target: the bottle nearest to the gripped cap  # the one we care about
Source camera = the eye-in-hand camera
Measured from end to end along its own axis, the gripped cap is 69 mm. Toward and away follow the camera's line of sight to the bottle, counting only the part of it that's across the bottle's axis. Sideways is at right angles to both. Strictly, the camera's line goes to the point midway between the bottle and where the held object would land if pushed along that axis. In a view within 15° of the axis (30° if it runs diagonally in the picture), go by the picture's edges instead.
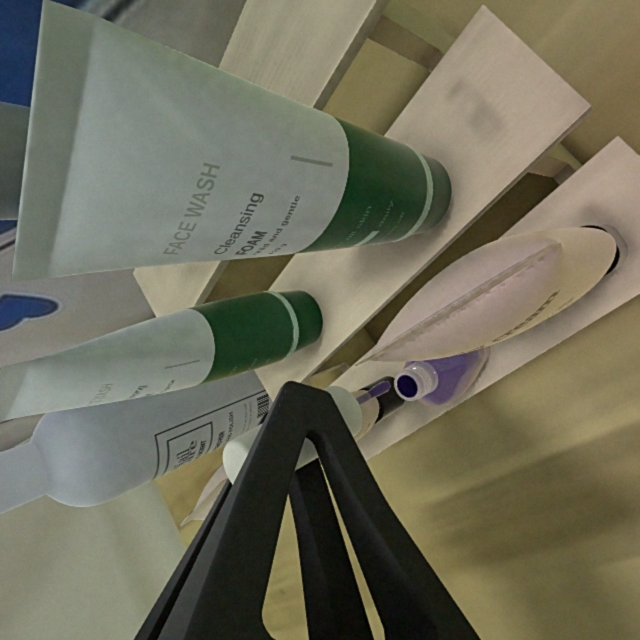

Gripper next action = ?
Move the gripped cap 4.1 mm down in the image and 2.8 mm farther from the camera. Then push it straight in.
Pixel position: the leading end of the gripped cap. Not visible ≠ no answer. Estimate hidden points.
(387, 385)
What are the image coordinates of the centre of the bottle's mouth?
(406, 386)
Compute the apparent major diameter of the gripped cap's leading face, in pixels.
11 px
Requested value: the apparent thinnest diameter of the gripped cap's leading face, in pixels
9 px
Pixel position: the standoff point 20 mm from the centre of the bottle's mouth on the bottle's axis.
(378, 403)
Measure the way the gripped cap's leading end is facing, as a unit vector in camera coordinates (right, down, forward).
[0.65, -0.19, 0.73]
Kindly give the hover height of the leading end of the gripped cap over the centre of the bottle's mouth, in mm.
13.8 mm
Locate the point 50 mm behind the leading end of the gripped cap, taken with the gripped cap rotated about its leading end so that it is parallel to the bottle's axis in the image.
(290, 438)
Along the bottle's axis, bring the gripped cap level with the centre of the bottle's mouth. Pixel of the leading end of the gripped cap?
(406, 374)
